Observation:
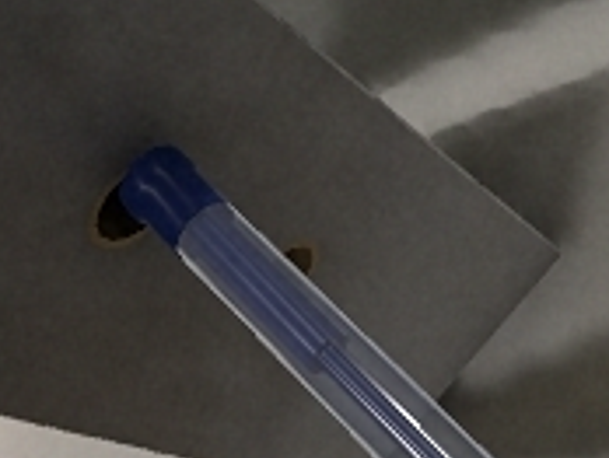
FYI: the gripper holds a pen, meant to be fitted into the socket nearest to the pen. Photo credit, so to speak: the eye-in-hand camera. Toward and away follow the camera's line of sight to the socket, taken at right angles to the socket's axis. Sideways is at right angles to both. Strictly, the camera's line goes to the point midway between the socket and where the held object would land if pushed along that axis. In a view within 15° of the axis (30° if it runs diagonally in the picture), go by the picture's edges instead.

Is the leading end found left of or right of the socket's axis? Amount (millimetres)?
right, 3.5 mm
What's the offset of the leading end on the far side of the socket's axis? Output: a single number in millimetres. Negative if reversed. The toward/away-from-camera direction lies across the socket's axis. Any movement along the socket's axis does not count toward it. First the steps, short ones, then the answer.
Leading end at (151, 176), socket at (134, 203)
Gap along the axis ≈ 1.2 mm
Pushed straight in, it lands at (145, 170)
Its miss has a component of 16.1 px closer to the camera
Scale that way ≈ 4.88 px/mm
Offset = 16.1 / 4.88 = 3.3 mm
=> -3.3
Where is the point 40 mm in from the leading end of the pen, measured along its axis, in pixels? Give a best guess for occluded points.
(398, 423)
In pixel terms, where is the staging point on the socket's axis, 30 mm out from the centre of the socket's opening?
(307, 380)
